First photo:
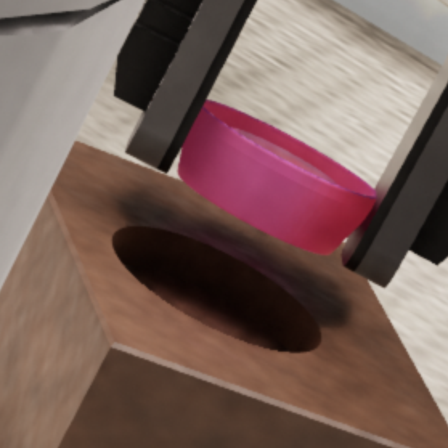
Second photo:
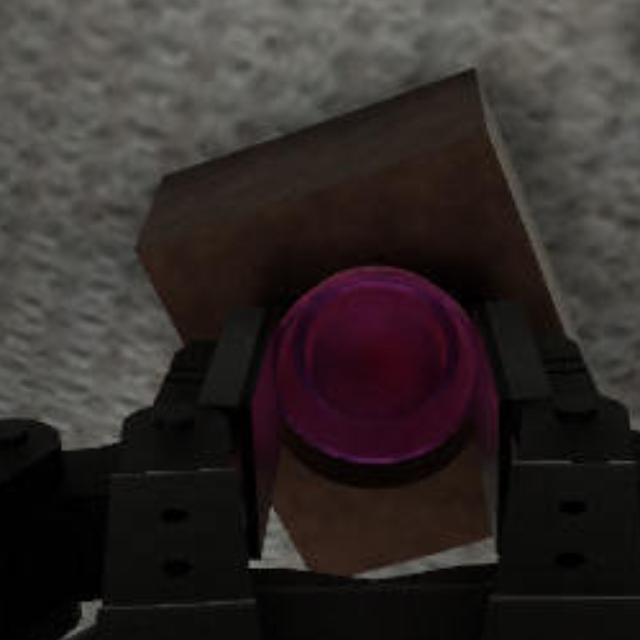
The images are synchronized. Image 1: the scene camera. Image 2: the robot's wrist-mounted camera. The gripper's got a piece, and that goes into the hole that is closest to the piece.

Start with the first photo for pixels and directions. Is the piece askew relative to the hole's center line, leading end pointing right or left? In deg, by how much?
Left, 0.4 degrees
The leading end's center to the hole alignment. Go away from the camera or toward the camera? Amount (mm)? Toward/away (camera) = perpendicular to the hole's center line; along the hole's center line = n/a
Toward, 18 mm
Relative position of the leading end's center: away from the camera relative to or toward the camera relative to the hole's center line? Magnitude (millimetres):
Away, 18 mm
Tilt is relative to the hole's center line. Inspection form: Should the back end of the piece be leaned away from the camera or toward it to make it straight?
The back end should be leaned 9.1° toward the camera.
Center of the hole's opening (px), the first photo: (217, 288)
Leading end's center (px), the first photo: (253, 213)
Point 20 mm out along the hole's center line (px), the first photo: (281, 167)
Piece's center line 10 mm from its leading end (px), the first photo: (286, 152)
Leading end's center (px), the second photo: (375, 343)
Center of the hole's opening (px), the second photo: (375, 411)
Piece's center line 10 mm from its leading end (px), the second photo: (376, 371)
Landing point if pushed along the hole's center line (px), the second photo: (376, 319)
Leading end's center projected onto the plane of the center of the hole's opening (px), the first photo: (232, 253)
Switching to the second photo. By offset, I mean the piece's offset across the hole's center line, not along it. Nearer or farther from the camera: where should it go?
farther
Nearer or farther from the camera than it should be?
nearer
